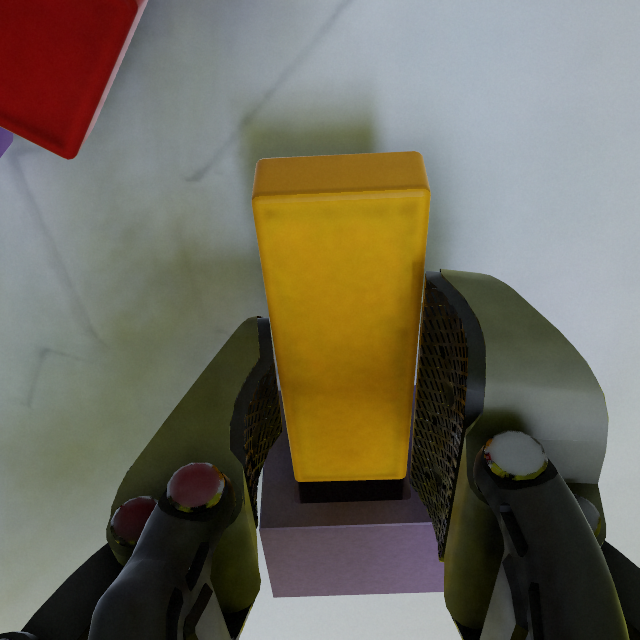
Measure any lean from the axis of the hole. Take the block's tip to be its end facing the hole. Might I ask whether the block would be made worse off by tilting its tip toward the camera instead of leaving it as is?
No

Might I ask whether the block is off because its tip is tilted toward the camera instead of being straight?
No
